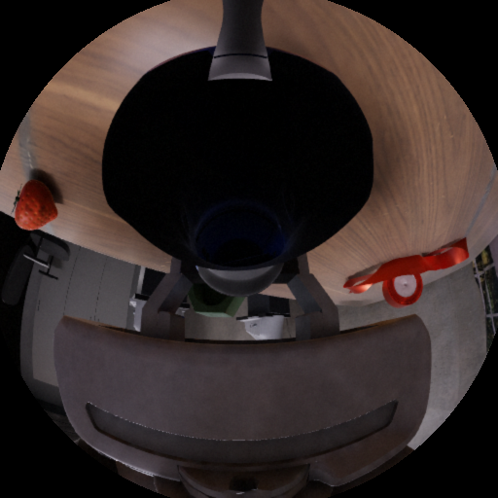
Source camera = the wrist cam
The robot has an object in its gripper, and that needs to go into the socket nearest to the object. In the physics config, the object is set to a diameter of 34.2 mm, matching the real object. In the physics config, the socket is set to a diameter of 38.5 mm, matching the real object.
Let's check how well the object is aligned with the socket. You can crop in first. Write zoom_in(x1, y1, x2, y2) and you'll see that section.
zoom_in(120, 80, 370, 330)
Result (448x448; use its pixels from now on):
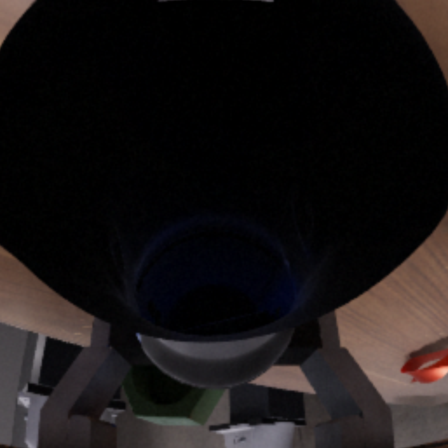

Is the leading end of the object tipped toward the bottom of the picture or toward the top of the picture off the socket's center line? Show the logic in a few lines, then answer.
Leading end at (215, 340)
50 mm back along its center line: (214, 310)
If it were straight, that would be at (178, 264)
The difference has a component of 44.4 px toward the bottom of the picture
At about 3.83 px/mm, that's 44.4 / 3.83 = 11.6 mm
Its back end leans asin(11.6 / 50) = 13° that way, so its leading end points toward the top of the picture
=> up

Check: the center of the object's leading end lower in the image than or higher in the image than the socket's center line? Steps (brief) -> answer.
Leading end at (215, 340), socket at (163, 370)
Gap along the axis ≈ 52.5 mm
Pushed straight in, it lands at (232, 375)
Its miss has a component of 6.6 px toward the bottom of the picture
Scale that way ≈ 1.81 px/mm
Offset = 6.6 / 1.81 = 3.6 mm
=> lower

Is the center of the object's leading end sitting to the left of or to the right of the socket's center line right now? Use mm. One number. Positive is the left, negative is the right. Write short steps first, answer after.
Leading end at (215, 340), socket at (163, 370)
Gap along the axis ≈ 52.5 mm
Pushed straight in, it lands at (232, 375)
Its miss has a component of 69.1 px to the right
Scale that way ≈ 1.83 px/mm
Offset = 69.1 / 1.83 = 37.8 mm
=> -37.8

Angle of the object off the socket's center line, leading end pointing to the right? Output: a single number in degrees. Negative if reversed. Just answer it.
-10

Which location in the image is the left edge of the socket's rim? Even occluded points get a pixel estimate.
(131, 370)

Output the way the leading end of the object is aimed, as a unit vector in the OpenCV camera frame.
[-0.05, 0.24, 0.97]
